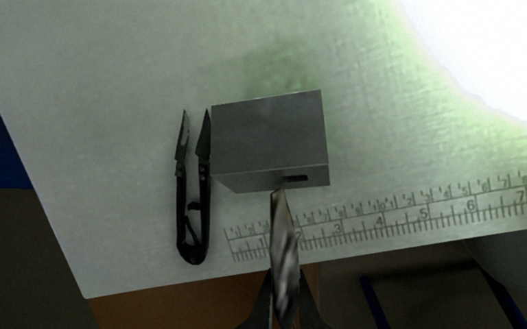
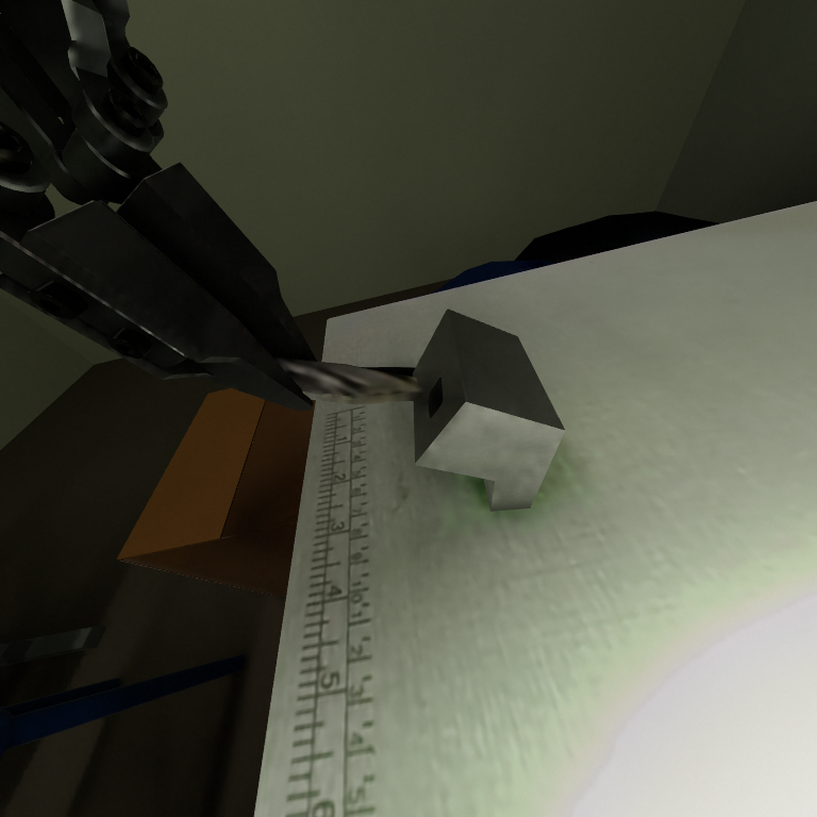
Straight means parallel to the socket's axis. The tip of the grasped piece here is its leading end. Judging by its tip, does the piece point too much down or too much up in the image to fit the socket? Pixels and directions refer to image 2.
up

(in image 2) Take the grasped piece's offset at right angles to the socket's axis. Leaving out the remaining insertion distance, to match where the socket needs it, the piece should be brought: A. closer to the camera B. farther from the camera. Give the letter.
A

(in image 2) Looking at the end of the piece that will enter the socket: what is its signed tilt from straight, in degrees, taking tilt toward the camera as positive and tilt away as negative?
11.1°

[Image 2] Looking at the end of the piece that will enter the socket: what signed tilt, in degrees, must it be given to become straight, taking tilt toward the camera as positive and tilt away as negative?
-11.1°
